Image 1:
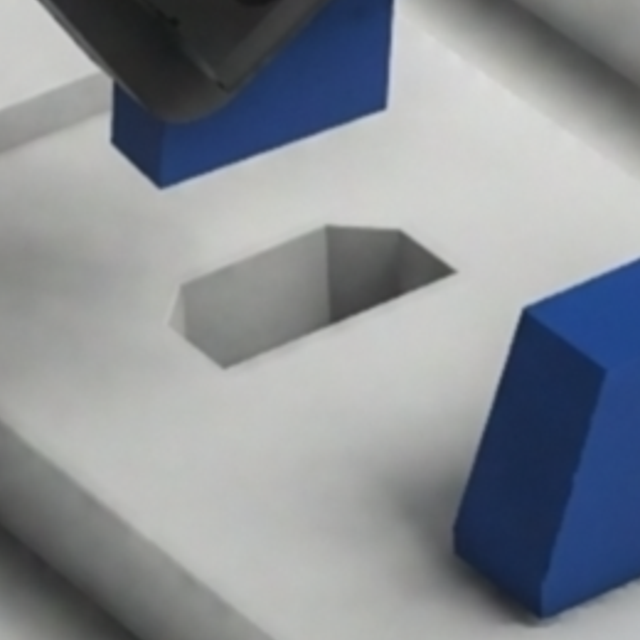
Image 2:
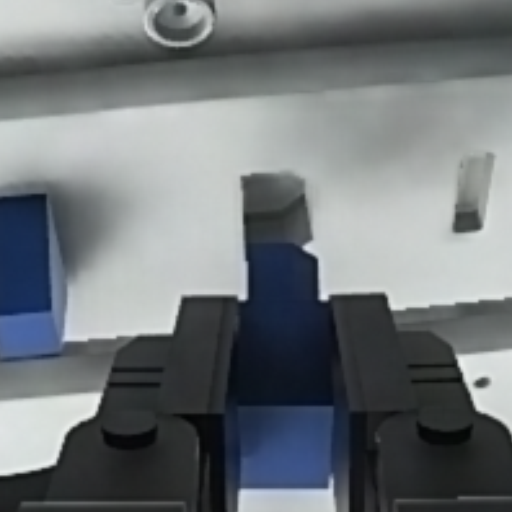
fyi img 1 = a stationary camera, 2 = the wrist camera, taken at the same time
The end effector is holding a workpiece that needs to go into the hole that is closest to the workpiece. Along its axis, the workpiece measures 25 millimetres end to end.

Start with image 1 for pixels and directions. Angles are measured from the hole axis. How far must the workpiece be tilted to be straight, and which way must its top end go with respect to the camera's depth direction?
4.2 degrees, top end away from the camera
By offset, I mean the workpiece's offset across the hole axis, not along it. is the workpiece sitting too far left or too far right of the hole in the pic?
too far left
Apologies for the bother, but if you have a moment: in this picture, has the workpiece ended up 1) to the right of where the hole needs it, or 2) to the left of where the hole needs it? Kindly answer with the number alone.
2
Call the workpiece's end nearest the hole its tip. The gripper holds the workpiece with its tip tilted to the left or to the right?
The tip is tilted to the left.
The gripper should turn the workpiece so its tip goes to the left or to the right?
So the tip goes to the right.
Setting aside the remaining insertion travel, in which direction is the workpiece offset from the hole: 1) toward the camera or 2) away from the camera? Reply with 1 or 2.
1
